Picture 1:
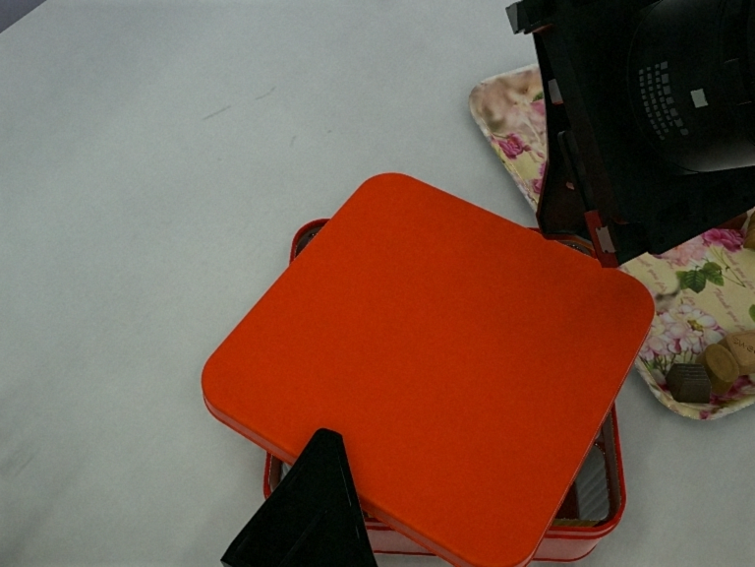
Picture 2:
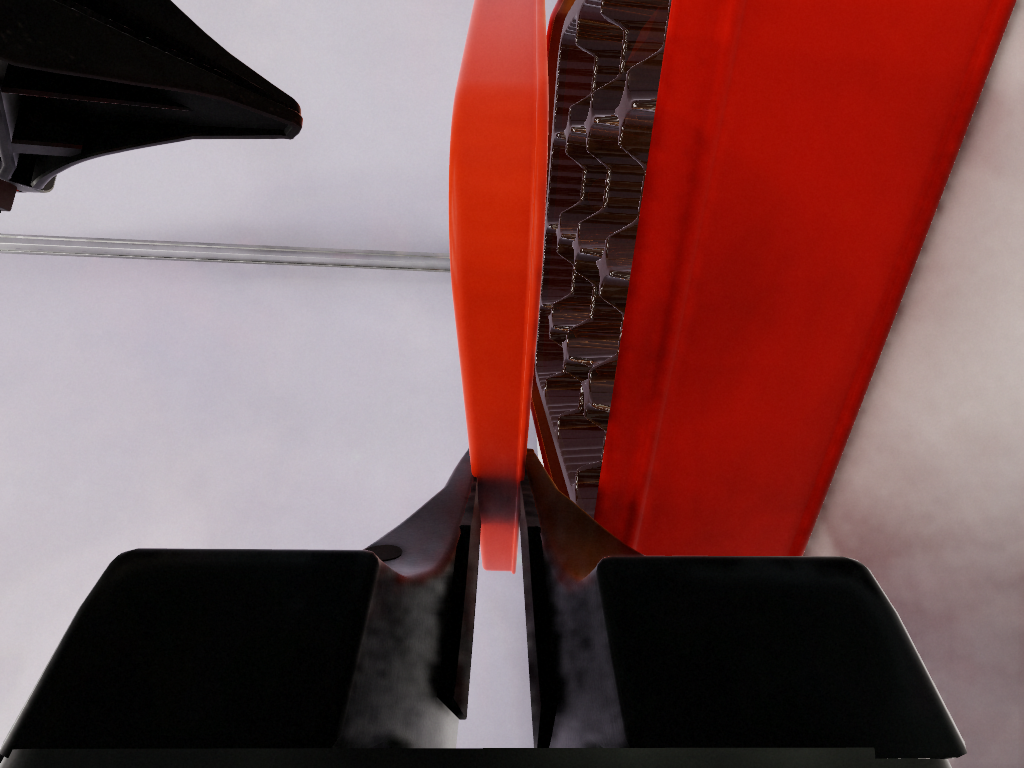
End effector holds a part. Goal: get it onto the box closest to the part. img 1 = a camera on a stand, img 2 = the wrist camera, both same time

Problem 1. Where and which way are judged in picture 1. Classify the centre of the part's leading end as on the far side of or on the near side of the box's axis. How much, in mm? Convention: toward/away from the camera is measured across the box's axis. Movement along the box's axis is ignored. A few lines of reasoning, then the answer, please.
Picture 1: leading end at (433, 349), box at (444, 357)
Picture 2: leading end at (525, 265), box at (558, 247)
Let g be the gap along the axis, d the offset away from picture 1's camera, and s the offset to the right in picture 1
s ≈ -6.7 mm
In picture 1 it looks 2.9 mm out along the axis: 0.46 g + 0.89 d + 0.01 s = 2.9
In picture 2 it looks 12.1 mm out along the axis: 0.99 g + 0.16 d - 0.05 s = 12.1
Solving: g = 12.4 mm, d = -3.1 mm
=> 3.1 mm to the near side
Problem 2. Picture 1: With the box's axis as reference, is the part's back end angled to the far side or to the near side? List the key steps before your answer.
If it were straight, the part would be seen about 27° from end-on
It's seen about 32° from end-on
Its back end leans 32 - 27 = 5° to the far side, so its leading end points to the near side
=> far side
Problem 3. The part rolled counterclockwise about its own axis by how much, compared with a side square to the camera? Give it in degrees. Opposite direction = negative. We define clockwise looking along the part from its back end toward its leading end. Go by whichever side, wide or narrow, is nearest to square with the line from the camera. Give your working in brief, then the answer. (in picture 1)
Across its leading end, its midline runs from (291, 275) to (597, 435)
Square to the camera, that would run from (261, 331) to (611, 368)
So it's rolled about 25° clockwise
=> -25
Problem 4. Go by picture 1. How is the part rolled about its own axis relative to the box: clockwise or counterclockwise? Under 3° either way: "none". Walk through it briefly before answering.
Across its leading end, its midline runs from (291, 275) to (597, 435)
Matched to the box, that would run from (259, 343) to (610, 355)
So it's rolled about 30° clockwise
=> clockwise
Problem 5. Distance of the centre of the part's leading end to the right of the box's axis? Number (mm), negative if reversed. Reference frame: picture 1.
-6.7
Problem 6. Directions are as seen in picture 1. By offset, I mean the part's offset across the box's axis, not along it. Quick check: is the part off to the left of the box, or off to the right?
It's off to the left.
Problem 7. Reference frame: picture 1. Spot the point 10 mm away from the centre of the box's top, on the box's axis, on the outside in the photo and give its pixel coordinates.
(446, 349)
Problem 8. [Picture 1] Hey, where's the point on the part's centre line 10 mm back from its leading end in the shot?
(434, 339)
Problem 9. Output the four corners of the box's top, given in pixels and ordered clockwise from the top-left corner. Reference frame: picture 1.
(294, 215), (595, 229), (632, 534), (258, 516)
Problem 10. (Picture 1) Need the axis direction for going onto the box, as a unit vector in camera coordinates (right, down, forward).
[-0.02, 0.53, 0.85]
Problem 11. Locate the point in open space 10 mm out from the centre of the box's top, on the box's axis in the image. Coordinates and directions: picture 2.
(532, 246)
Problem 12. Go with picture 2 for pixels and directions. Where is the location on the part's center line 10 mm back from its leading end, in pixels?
(499, 265)
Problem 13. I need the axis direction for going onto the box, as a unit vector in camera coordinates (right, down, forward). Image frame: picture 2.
[1.00, 0.02, 0.09]
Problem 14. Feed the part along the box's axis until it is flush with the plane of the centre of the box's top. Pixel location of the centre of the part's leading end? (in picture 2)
(557, 267)
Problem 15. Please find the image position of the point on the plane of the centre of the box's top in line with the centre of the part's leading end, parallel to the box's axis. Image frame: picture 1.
(431, 360)
